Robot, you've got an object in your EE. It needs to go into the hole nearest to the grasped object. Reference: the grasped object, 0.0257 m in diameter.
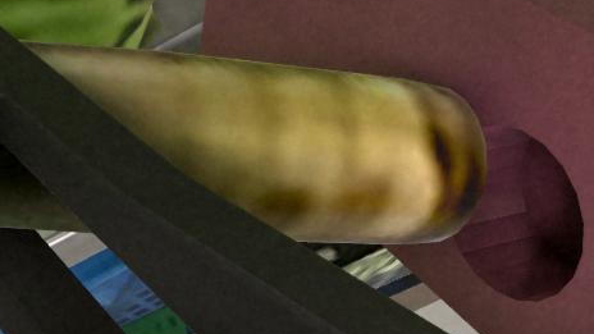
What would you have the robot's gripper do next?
Tilt the object's back end 12° toward the bottom of the picture and 4° to the far side, pivoting on its leading end. Shift the object 1.0 cm toward the bottom of the picture and 0.7 cm to the near side. Then push it straight in.
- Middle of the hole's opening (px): [508, 212]
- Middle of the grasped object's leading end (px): [436, 164]
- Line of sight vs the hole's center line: 46°
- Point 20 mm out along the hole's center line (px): [404, 237]
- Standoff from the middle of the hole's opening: 0.5 cm
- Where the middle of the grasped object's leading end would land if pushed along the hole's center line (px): [459, 159]
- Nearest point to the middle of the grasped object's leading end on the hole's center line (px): [484, 218]
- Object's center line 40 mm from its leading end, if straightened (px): [219, 207]
